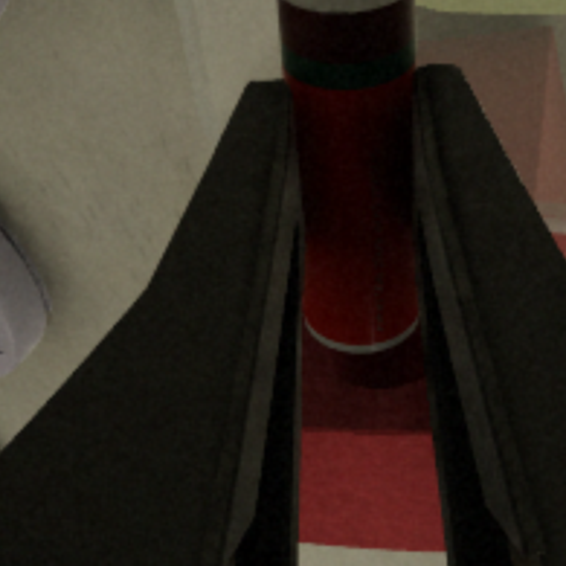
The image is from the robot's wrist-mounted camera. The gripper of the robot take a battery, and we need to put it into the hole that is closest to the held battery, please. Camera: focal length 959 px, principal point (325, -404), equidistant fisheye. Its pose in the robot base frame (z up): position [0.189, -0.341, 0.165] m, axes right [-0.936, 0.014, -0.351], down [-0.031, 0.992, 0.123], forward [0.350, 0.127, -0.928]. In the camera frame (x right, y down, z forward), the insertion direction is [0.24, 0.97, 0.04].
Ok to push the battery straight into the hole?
No. Swing the battery's tail end 11° left and 3° away from the camera, pivoting on its leading end. Move the battery 2.2 mm right and 2.4 mm away from the camera. Then slide it straight in.

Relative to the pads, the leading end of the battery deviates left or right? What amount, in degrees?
0°

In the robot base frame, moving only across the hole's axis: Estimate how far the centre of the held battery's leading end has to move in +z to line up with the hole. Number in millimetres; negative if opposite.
-3.2

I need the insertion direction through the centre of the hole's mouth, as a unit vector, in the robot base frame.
[-0.24, 0.97, 0.00]

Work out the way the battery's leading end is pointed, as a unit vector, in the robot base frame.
[-0.06, 1.00, 0.05]

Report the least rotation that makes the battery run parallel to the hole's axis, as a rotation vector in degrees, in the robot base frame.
[-3, -1, 11]
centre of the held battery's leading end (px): (362, 314)
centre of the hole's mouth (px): (390, 342)
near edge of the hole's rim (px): (406, 385)
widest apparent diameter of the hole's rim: 130 px
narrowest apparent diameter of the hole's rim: 85 px
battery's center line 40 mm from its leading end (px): (349, 54)
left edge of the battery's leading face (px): (305, 324)
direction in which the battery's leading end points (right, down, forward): [0.05, 1.00, 0.06]

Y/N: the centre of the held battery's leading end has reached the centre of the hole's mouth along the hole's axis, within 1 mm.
no
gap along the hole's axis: 9.2 mm
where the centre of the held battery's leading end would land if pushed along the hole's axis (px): (378, 359)
